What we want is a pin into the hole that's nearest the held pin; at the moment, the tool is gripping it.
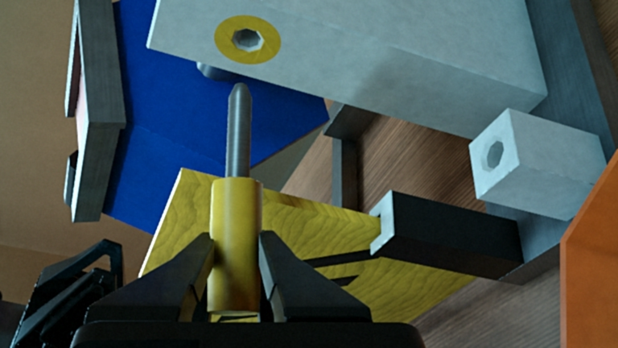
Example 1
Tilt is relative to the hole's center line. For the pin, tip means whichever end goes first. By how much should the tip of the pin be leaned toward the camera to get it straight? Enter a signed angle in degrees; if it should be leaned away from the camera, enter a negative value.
-15°
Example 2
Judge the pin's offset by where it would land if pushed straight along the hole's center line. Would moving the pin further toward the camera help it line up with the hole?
No
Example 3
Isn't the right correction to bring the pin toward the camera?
No
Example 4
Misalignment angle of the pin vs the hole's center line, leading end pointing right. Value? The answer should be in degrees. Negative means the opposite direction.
-4
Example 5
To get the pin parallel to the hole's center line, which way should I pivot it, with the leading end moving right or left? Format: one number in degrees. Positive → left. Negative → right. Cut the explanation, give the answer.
-4
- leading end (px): x=241, y=84
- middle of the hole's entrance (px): x=247, y=40
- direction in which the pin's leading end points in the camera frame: [0.00, -0.95, 0.31]
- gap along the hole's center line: 30 mm
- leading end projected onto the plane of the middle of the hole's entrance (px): x=247, y=25
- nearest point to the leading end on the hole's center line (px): x=240, y=99
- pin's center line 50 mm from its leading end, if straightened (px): x=226, y=208
